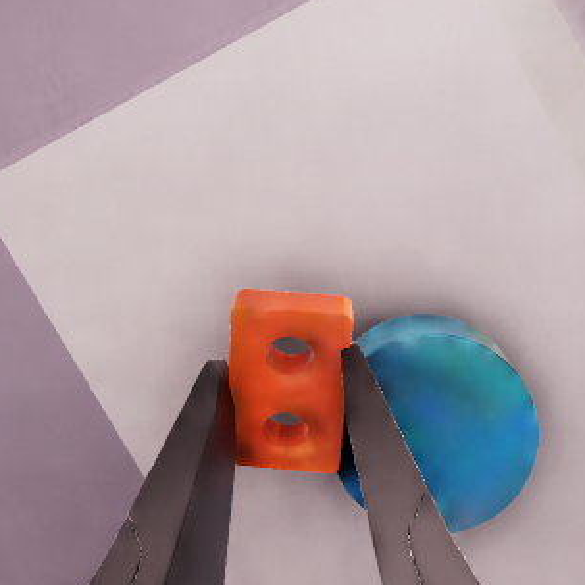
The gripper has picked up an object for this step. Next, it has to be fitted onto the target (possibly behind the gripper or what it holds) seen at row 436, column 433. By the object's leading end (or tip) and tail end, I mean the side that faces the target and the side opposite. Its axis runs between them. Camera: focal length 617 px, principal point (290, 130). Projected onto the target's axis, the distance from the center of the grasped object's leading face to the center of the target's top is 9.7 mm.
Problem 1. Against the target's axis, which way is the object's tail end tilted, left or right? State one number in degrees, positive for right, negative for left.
-4

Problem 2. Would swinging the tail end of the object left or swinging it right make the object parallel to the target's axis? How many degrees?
right, 4°

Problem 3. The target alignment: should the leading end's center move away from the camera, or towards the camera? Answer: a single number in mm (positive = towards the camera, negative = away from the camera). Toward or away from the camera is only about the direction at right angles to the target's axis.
-25

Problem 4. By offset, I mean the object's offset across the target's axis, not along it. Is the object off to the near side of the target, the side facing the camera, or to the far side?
near

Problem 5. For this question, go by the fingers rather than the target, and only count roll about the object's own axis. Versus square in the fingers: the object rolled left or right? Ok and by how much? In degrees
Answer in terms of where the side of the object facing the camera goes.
right, 13°

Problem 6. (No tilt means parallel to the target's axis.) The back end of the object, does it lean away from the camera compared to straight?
Yes

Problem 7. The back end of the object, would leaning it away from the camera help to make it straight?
No

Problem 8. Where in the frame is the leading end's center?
(288, 372)

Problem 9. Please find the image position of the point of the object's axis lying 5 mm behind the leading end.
(287, 387)

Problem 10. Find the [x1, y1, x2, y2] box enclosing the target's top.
[327, 334, 539, 536]

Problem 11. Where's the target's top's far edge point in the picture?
(447, 536)

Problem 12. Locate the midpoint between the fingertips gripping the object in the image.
(277, 363)

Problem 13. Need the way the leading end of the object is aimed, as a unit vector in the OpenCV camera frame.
[0.06, -0.32, 0.94]

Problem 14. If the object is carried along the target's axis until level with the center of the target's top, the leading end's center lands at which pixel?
(290, 354)
